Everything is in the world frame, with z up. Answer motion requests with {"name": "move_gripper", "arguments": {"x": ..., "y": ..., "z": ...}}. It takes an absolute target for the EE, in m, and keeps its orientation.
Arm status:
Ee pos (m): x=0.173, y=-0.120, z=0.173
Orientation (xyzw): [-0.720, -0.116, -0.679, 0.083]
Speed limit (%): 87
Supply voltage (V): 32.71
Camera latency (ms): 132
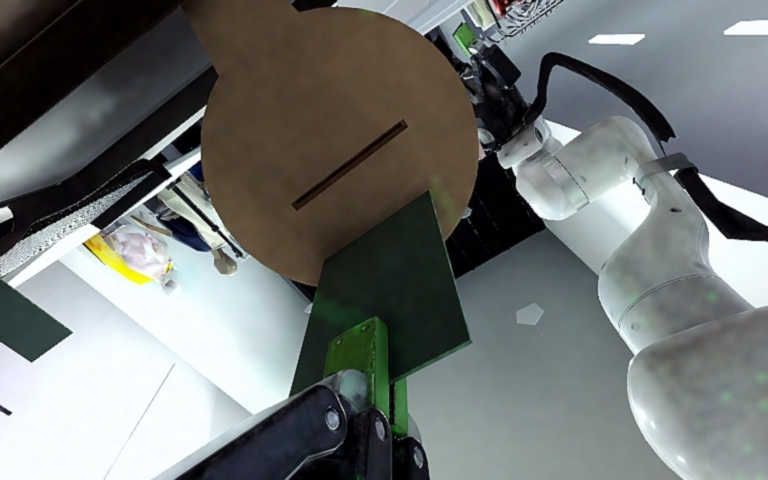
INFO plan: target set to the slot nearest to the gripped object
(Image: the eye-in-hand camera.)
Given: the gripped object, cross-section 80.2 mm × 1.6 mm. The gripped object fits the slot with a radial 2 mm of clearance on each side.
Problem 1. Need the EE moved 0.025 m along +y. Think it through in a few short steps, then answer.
Now at x=0.173, y=-0.120, z=0.173
Move by x=0.000, y=0.025, z=0.000
x: 0.173 + 0.000 = 0.173
y: -0.120 + 0.025 = -0.095
z: 0.173 + 0.000 = 0.173
Answer: {"name": "move_gripper", "arguments": {"x": 0.173, "y": -0.095, "z": 0.173}}

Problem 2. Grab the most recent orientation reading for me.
[-0.720, -0.116, -0.679, 0.083]
